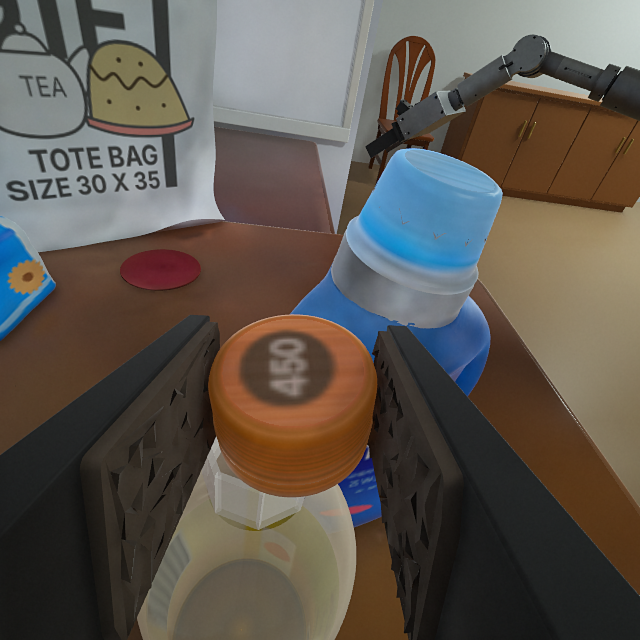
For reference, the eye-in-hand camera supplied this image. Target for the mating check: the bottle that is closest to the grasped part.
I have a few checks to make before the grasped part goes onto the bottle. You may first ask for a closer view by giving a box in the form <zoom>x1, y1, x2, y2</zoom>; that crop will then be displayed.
<zoom>130, 280, 420, 570</zoom>
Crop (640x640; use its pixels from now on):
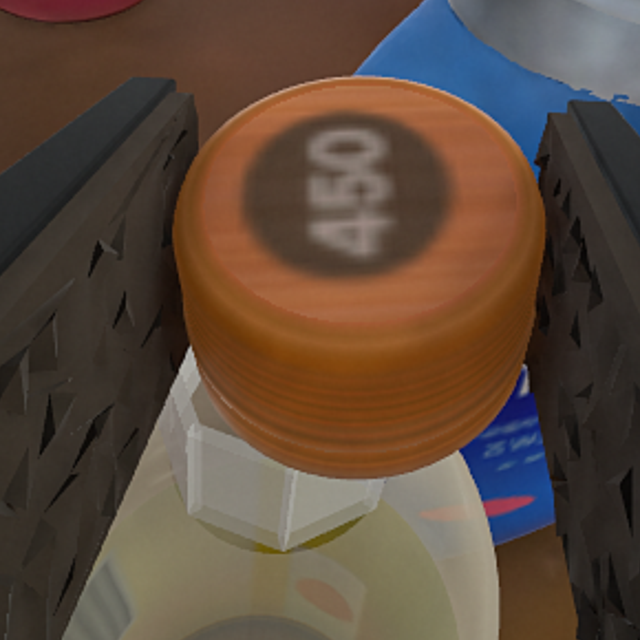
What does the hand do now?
Swing the grasped part's back end 6.5° to the right and 4.2° away from the viewer, pivoting on its lower end. Shift the grasped part 0.006 m to the left. Then push it straight on.
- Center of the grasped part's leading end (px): (362, 317)
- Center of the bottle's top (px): (294, 344)
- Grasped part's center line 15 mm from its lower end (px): (361, 218)
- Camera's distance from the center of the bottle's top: 9.1 cm
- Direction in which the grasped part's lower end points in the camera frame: [-0.04, 0.74, 0.67]
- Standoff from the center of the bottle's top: 0.005 m
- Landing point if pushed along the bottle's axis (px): (356, 348)
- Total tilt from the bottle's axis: 7.7°
